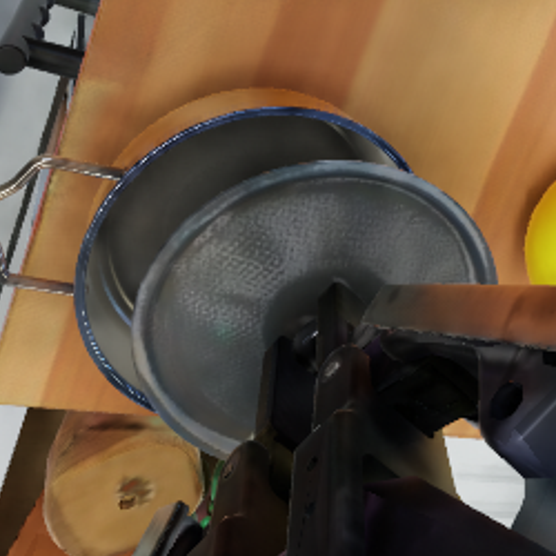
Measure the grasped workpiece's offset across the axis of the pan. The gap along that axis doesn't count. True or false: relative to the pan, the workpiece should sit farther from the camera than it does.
False
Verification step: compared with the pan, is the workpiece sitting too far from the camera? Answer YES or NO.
YES
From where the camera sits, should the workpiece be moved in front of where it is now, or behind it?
in front
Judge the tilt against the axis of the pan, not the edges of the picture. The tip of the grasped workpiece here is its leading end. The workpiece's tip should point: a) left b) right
a
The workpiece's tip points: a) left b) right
b
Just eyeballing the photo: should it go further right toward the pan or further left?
It should go further left.
